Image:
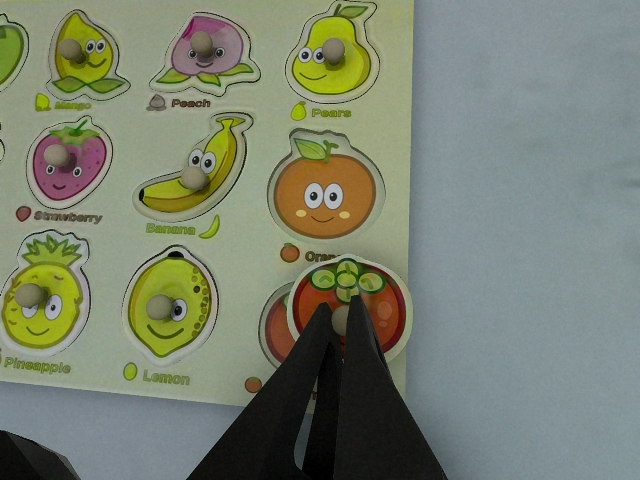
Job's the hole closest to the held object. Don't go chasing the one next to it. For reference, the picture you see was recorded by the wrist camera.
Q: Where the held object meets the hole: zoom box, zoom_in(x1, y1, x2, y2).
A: zoom_in(190, 190, 480, 480)
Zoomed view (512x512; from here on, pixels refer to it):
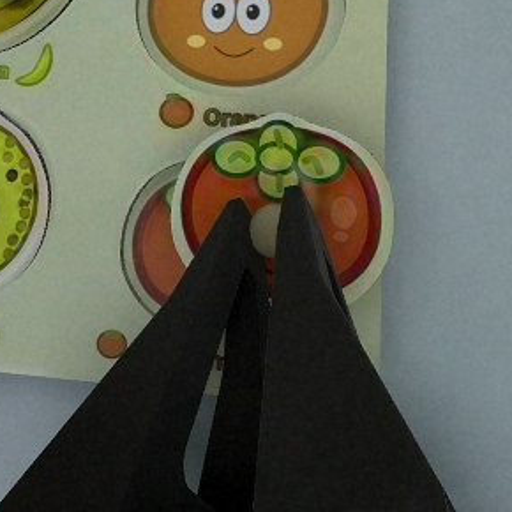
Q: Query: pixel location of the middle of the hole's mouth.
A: x=222, y=246
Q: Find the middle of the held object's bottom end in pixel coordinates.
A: x=279, y=212
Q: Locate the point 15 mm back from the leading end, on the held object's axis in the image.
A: x=264, y=220
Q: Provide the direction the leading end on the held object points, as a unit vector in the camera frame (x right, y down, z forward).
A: [0.30, 0.07, 0.95]
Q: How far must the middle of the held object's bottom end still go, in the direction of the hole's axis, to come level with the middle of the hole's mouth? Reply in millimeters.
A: Unclear when looking along the axis: probably 0 to 17 mm. A look from the side would help.
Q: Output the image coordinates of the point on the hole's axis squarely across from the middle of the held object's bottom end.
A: x=216, y=249
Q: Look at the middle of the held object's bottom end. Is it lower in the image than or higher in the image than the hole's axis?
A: Higher
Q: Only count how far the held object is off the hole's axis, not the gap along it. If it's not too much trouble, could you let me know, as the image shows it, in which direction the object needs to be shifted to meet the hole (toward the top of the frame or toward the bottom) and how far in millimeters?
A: Toward the bottom of the frame, 8.8 mm
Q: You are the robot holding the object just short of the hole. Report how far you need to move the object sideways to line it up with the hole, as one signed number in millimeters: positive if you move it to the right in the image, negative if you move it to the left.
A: -15.4 mm
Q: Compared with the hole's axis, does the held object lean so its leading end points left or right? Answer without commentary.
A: Right
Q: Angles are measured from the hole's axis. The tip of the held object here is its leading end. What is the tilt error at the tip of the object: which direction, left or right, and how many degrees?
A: Right, 11°
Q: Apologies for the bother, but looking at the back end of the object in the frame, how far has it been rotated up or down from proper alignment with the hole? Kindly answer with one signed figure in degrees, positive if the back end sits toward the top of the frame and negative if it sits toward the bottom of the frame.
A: -6°
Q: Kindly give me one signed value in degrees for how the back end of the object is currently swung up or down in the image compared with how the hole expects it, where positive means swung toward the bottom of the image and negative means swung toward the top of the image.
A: +6°
